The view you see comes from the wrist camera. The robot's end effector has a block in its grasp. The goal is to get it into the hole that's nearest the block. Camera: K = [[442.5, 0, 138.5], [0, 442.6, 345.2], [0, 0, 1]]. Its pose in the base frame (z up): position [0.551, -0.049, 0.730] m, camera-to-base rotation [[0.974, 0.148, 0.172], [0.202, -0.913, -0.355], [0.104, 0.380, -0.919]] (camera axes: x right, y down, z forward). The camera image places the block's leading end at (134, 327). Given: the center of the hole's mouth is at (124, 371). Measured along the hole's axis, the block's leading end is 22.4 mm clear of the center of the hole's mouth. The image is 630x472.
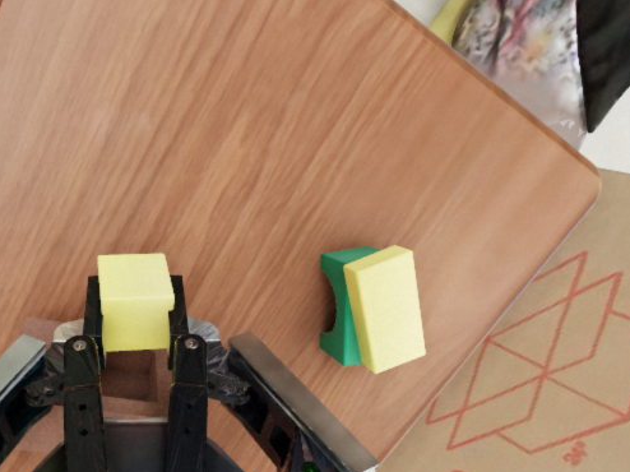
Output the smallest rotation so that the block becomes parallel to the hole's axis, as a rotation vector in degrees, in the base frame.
[-2, 4, -11]

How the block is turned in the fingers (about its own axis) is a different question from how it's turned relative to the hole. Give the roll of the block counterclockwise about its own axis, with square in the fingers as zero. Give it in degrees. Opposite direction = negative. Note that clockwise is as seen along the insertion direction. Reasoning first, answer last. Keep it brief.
Across its leading end, its midline runs from (102, 328) to (165, 325)
Square in the fingers, that would run from (102, 326) to (166, 327)
So it's rolled about 5° counterclockwise
Answer: +5

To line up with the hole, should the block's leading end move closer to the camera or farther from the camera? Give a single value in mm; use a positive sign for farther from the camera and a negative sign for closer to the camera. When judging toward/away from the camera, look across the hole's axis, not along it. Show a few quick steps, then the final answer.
Leading end at (134, 327), hole at (124, 371)
Gap along the axis ≈ 22.4 mm
Pushed straight in, it lands at (124, 360)
Its miss has a component of 10.4 px farther from the camera
Scale that way ≈ 1.5 px/mm
Offset = 10.4 / 1.5 = 6.9 mm
Answer: -6.9

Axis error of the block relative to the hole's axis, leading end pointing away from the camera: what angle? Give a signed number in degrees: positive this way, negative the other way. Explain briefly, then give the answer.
If it were straight, the block would be seen about 49° from end-on
It's seen about 46° from end-on
Its back end leans 49 - 46 = 3° closer to the camera, so its leading end points farther from the camera
Answer: +3

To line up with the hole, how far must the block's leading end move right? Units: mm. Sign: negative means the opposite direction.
+1.6

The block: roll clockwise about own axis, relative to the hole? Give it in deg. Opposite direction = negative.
-5

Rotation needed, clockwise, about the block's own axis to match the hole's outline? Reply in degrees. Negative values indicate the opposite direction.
+5

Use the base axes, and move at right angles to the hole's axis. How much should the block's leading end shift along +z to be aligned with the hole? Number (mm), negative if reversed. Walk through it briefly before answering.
Move right ≈ 1.6 mm, along [0.98, -0.08, 0.19]
Move farther from the camera ≈ -6.9 mm, along [0.21, 0.37, -0.90]
z: 1.6 × 0.19 + -6.9 × -0.9 = 6.5 mm
Answer: +6.5

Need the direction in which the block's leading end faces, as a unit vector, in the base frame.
[0.20, -0.90, -0.40]

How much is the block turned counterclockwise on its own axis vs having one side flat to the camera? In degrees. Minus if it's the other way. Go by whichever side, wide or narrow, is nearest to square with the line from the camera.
+6

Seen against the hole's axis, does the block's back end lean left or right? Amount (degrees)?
left, 11°

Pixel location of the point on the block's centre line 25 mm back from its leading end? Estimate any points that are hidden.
(135, 282)

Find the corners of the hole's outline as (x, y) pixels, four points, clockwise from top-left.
(92, 342), (155, 352), (158, 403), (88, 394)

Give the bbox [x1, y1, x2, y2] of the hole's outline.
[88, 342, 158, 403]

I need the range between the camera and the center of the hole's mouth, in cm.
20.9 cm

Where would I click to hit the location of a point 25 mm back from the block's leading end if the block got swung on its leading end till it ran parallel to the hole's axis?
(147, 282)

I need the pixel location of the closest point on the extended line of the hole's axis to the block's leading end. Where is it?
(134, 337)

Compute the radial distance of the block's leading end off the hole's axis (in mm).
7.1 mm
